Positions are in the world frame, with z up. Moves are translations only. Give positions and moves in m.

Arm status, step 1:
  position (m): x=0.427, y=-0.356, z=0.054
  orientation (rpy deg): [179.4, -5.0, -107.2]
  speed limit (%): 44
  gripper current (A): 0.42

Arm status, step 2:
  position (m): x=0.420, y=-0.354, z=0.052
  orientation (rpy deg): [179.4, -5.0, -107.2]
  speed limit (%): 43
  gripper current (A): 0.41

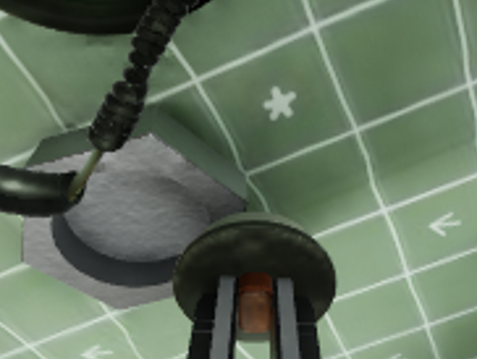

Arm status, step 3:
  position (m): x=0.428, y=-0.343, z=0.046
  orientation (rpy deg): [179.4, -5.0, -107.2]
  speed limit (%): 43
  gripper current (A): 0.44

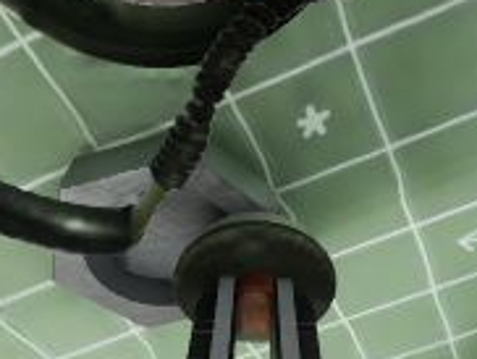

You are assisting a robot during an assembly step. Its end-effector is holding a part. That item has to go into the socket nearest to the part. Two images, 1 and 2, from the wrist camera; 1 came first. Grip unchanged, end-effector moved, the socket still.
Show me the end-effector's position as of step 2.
x=0.420, y=-0.354, z=0.052
